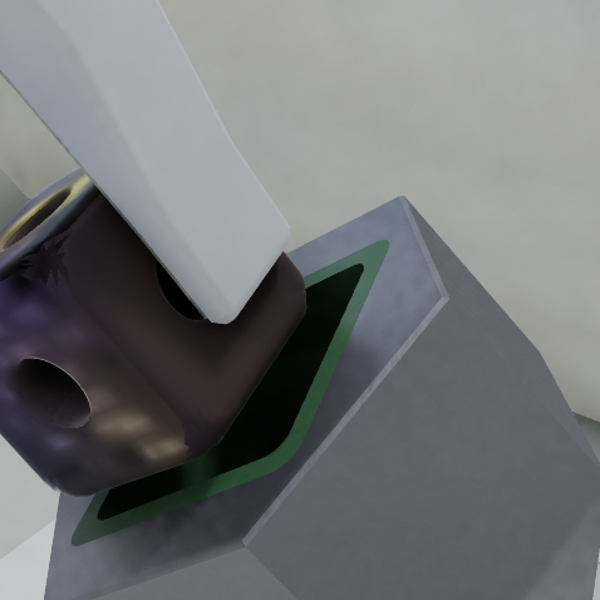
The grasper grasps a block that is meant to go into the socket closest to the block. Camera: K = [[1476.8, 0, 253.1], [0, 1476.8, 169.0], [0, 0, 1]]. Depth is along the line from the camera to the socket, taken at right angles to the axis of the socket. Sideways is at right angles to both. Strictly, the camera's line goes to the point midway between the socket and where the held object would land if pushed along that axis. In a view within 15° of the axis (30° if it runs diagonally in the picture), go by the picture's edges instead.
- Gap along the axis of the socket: 2 mm
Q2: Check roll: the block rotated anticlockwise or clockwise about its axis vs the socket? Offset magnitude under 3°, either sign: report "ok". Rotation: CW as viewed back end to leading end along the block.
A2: Clockwise
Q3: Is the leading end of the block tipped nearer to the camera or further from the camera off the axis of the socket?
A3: Nearer
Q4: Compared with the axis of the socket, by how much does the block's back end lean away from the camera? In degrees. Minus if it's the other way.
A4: 3
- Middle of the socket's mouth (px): [231, 389]
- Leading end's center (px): [195, 402]
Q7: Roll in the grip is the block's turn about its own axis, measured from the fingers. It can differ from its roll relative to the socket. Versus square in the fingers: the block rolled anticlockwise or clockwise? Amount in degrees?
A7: Anticlockwise, 1°
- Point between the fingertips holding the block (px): [171, 319]
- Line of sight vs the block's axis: 73°
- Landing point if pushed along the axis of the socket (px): [203, 411]
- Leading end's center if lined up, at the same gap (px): [223, 381]
